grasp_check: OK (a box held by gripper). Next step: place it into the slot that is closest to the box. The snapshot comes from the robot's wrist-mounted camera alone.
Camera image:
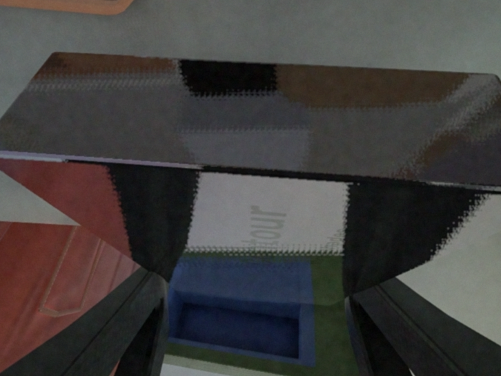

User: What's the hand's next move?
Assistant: Swing the box's tail end 4° to the left and 9° toward the top of the picture, pivoting on its leading end. Twist it 3° clockwise, as seen from its tail end. Move the box 1.22 cm to the left and 0.98 cm toward the bottom of the picture. Then guide it straight in.
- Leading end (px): (253, 273)
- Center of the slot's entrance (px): (229, 319)
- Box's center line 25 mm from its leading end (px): (253, 259)
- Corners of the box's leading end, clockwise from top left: (185, 244), (326, 257), (330, 305), (175, 290)
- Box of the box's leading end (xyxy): [175, 244, 330, 305]
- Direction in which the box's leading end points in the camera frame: [0.01, 0.62, 0.79]
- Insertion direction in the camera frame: [0.09, 0.73, 0.68]
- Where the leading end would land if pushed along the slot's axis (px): (257, 292)
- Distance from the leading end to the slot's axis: 1.56 cm
